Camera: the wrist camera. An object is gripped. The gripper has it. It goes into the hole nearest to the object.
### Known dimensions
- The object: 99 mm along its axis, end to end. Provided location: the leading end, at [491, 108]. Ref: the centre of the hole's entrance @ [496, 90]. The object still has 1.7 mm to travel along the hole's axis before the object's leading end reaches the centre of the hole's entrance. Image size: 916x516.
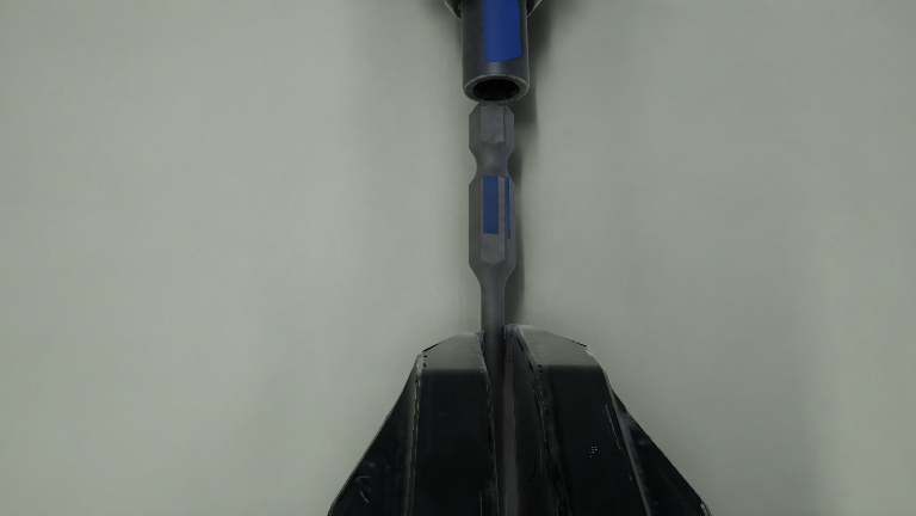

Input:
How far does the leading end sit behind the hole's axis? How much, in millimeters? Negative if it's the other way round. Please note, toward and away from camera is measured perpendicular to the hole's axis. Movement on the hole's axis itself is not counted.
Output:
3.0
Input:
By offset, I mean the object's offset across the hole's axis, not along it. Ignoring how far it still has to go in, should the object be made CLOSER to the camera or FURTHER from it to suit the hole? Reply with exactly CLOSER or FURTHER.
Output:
CLOSER
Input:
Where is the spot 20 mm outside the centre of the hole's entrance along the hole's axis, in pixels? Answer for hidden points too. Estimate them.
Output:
[499, 215]
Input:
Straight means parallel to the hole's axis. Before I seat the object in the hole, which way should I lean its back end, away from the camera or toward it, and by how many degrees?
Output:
Away from the camera, by 2 degrees.
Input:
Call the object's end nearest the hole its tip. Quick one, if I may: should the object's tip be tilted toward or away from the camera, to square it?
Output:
Toward
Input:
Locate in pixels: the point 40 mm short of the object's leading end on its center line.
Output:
[493, 363]
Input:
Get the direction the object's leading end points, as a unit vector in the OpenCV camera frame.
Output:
[0.00, -0.97, 0.25]
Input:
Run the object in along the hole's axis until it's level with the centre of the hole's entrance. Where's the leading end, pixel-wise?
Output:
[491, 98]
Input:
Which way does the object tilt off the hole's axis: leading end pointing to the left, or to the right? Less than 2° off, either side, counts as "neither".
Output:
neither
